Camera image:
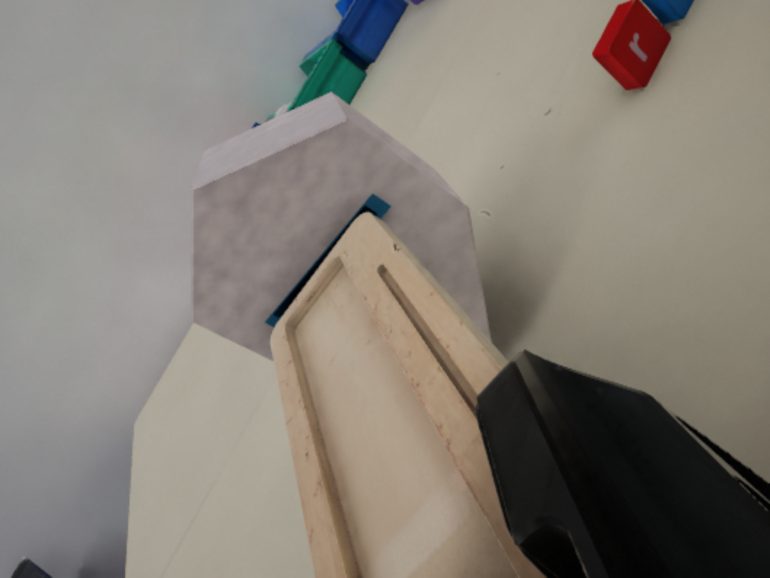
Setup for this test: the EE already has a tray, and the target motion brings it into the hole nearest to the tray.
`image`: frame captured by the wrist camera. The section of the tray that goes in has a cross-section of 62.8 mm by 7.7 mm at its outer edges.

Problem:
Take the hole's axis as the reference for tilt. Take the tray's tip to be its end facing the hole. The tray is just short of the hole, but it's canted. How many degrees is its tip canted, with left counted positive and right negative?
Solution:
+7°

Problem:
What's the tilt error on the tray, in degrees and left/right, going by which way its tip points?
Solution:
7° left

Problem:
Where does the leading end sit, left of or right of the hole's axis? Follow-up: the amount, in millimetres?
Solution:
2 mm left

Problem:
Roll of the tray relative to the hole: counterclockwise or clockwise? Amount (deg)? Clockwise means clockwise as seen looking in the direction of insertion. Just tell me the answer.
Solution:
0 degrees

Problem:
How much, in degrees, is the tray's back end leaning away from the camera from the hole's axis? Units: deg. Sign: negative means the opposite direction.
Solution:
-2

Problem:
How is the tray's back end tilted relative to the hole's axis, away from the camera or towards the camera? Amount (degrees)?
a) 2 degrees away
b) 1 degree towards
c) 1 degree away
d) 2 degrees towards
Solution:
d

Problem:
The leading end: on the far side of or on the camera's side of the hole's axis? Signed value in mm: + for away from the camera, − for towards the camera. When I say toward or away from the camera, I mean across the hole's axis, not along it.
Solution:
-6

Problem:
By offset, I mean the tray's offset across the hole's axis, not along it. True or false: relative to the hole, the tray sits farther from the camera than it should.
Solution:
False
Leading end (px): [322, 277]
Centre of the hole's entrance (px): [324, 267]
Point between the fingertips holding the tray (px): [411, 487]
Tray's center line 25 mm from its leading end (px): [338, 314]
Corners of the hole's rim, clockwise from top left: [364, 205], [381, 215], [288, 322], [272, 314]
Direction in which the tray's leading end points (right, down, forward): [-0.18, -0.40, 0.90]
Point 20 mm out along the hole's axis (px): [329, 296]
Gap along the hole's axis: 16 mm
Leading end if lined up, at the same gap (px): [328, 289]
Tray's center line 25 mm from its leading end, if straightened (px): [329, 319]
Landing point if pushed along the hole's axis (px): [318, 256]
